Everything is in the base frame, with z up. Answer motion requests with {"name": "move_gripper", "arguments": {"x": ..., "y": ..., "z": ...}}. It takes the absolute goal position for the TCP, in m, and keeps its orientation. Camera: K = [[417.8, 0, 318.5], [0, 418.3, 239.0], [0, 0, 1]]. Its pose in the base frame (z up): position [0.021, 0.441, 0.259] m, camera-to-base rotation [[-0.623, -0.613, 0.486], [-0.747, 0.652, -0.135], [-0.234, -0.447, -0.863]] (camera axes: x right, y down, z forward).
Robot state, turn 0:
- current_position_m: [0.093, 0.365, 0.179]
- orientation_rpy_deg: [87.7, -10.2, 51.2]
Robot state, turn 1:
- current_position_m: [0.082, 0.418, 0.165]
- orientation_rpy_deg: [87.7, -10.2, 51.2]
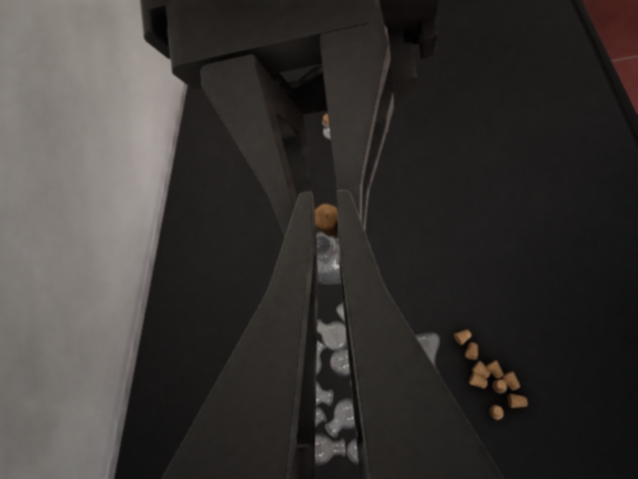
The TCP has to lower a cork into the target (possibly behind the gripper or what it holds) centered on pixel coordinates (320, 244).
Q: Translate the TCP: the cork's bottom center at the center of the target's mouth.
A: {"name": "move_gripper", "arguments": {"x": 0.091, "y": 0.421, "z": 0.146}}

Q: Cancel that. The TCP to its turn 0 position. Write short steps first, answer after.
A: Now at [0.082, 0.418, 0.165]
Move by [0.011, -0.053, 0.014]
x: 0.082 + 0.011 = 0.093
y: 0.418 - 0.053 = 0.365
z: 0.165 + 0.014 = 0.179
So: {"name": "move_gripper", "arguments": {"x": 0.093, "y": 0.365, "z": 0.179}}

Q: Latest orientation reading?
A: [87.7, -10.2, 51.2]

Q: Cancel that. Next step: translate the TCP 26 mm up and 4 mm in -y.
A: {"name": "move_gripper", "arguments": {"x": 0.082, "y": 0.414, "z": 0.191}}
